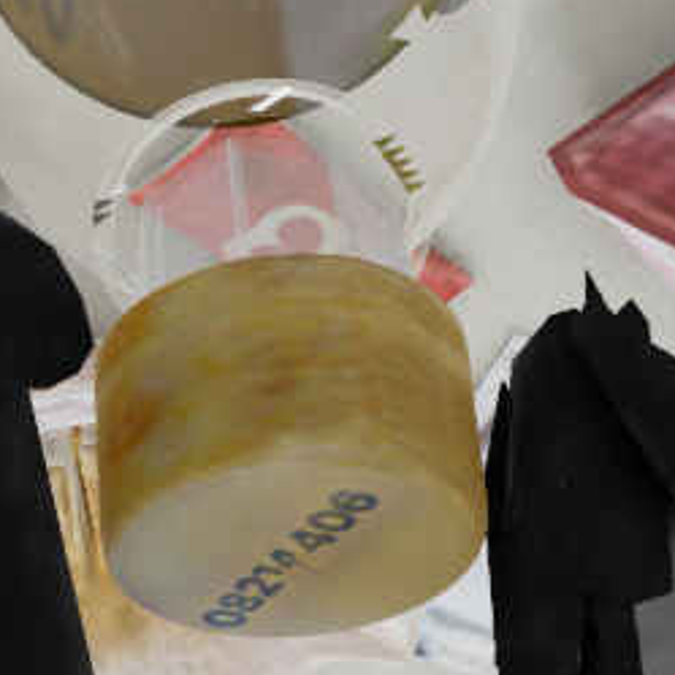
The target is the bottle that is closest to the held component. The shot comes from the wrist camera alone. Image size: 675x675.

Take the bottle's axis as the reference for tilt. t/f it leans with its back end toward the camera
false
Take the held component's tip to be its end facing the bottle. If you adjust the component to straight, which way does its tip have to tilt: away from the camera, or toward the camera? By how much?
Away from the camera, 13 degrees
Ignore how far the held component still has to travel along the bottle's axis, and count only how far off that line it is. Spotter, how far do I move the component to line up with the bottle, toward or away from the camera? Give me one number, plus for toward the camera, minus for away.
-3.1 mm
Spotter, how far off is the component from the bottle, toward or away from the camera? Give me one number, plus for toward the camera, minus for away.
+3.1 mm
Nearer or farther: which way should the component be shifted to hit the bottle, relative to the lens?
Farther
